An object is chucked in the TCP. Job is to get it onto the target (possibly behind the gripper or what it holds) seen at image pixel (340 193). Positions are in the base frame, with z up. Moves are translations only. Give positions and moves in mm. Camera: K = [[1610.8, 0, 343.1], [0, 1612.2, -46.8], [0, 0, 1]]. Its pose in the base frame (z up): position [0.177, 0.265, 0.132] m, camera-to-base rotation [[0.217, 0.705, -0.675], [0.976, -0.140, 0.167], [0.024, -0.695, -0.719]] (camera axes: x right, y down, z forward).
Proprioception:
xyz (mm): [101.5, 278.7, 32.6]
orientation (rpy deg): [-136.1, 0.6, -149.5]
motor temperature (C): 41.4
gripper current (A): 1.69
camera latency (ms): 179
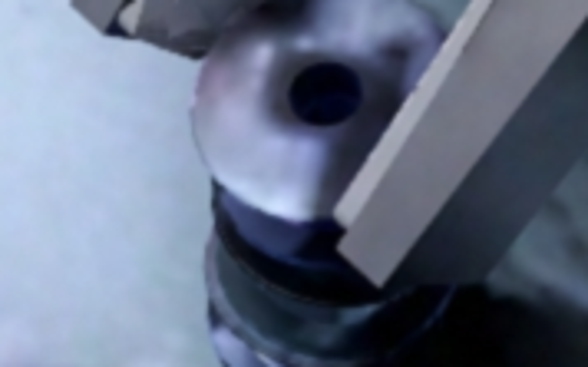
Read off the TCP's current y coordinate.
278.7
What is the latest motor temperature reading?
41.4 C
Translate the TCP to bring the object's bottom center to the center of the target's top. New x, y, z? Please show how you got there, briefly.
Now at [101.5, 278.7, 32.6]
Move by [0.5, 0.0, -5.4]
x: 101.5 + 0.5 = 102.0
y: 278.7 + 0.0 = 278.7
z: 32.6 - 5.4 = 27.2
Answer: [102.0, 278.7, 27.2]
